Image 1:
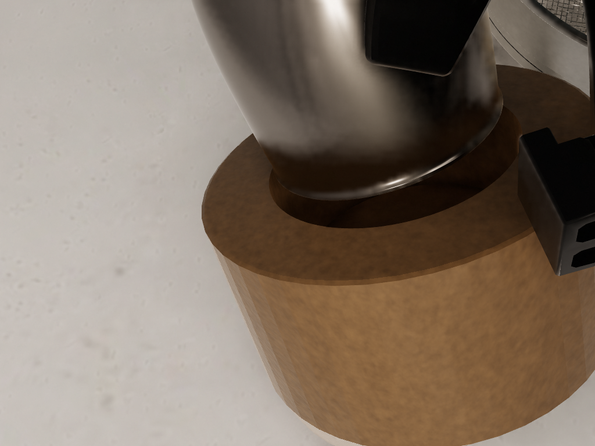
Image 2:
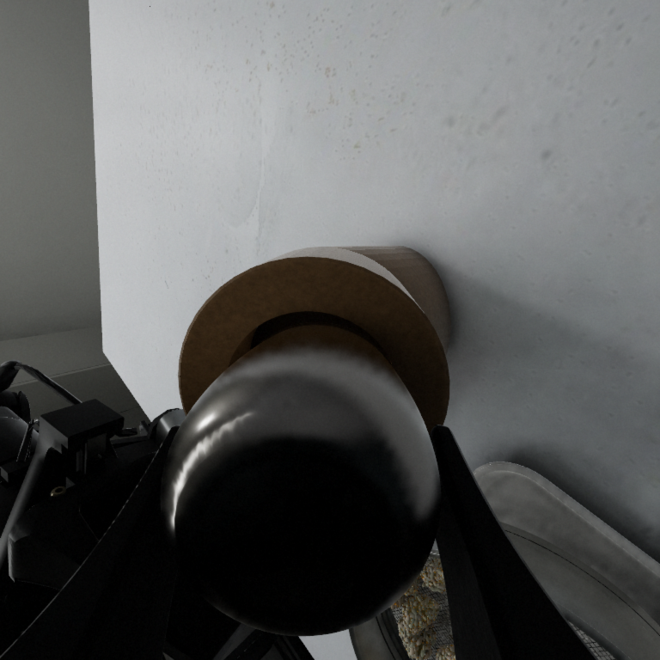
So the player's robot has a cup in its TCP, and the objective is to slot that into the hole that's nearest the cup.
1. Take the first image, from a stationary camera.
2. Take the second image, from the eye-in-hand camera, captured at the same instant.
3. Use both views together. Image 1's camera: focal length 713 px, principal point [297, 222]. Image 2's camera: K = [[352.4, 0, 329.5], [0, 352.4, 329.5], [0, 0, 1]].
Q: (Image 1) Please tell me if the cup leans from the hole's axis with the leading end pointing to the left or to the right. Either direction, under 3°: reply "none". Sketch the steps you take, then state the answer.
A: Leading end at [383, 130]
30 mm back along its center line: [352, 38]
If it were straight, that would be at [360, 35]
The difference has a component of 9.2 px to the left
At about 3.67 px/mm, that's 9.2 / 3.67 = 2.5 mm
Its tail end leans asin(2.5 / 30) = 5° that way, so its leading end points to the right
Final answer: Right
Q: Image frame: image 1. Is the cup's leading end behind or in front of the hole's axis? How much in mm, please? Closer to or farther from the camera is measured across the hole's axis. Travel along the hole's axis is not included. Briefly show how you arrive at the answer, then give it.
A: Image 1: leading end at [383, 130], hole at [390, 151]
Image 2: leading end at [317, 403], hole at [310, 395]
Let g be the gap along the axis, d the offset away from image 1's camera, and s the offset to the right in image 1
s ≈ -0.4 mm
In image 1 it looks 6.5 mm out along the axis: 0.88 g + 0.48 d = 6.5
In image 2 it looks 3.8 mm across the axis (right is positive): 1.0 d - 0.06 s = 3.8
Solving: g = 5.3 mm, d = 3.8 mm
Final answer: Behind, 3.8 mm
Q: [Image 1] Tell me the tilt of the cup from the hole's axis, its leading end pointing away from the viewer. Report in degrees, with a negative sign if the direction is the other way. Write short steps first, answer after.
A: If it were straight, the cup would be seen about 63° from end-on
It's seen about 63° from end-on
Its tail end leans 63 - 63 = 0°
Final answer: 0
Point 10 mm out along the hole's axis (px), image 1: [383, 122]
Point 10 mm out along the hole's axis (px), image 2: [307, 406]
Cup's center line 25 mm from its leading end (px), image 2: [312, 432]
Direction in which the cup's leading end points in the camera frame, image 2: [0.04, -0.21, 0.98]
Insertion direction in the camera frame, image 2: [0.07, -0.29, 0.95]
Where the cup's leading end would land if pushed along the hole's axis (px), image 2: [319, 397]
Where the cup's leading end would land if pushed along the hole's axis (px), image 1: [387, 146]
